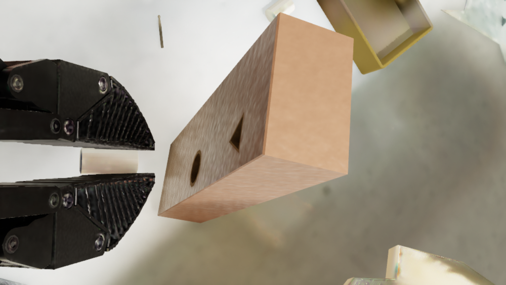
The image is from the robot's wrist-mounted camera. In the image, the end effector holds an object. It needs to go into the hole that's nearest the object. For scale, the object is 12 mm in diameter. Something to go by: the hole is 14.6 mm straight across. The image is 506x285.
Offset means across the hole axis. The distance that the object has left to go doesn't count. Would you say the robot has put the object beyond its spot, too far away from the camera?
Yes
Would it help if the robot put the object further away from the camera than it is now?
No
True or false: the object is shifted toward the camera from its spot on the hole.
False
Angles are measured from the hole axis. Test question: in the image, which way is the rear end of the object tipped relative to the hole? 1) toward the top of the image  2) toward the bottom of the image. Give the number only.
2
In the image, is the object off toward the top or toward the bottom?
Bottom
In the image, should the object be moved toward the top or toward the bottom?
Top
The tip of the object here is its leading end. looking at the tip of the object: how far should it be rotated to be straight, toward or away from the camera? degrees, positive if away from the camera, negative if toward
-5°
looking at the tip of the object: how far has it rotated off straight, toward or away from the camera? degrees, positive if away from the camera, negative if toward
+5°
